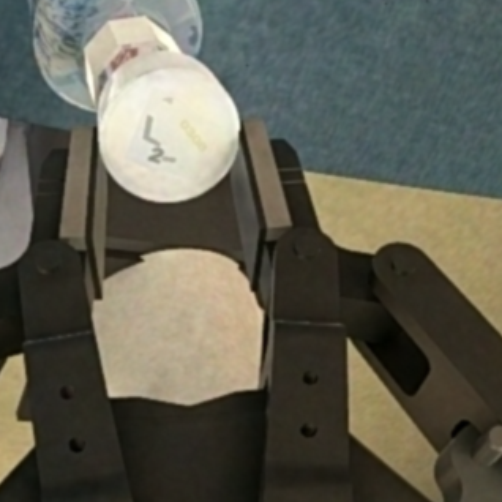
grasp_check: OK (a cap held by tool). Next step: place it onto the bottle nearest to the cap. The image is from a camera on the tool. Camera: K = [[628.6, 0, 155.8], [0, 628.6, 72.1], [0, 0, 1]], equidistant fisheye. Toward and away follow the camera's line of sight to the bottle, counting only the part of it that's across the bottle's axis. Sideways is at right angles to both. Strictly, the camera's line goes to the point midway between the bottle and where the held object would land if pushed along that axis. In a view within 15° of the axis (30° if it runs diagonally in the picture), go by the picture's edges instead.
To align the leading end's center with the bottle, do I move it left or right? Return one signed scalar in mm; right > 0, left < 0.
-1.7
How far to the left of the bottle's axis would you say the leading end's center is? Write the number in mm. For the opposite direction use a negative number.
-1.7
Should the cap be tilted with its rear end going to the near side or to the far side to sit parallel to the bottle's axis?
far side
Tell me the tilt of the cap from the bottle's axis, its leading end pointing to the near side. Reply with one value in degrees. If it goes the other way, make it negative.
-15
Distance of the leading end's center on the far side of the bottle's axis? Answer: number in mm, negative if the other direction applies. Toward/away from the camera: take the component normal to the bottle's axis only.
4.5
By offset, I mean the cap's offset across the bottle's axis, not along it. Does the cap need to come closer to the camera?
Yes.
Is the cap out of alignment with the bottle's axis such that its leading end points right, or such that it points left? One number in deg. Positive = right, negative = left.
2
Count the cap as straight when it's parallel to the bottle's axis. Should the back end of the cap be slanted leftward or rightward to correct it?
It should be slanted rightward.
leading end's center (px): (160, 111)
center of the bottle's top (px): (142, 86)
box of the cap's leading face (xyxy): [98, 49, 222, 169]
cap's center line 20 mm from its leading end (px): (170, 137)
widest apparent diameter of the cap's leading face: 126 px
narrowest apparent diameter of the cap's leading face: 119 px
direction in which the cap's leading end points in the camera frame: [-0.10, -0.24, 0.97]
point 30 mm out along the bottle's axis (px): (169, 146)
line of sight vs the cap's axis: 18°
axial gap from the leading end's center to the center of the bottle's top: 8.2 mm
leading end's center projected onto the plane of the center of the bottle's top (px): (154, 96)
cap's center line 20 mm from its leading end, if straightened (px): (180, 153)
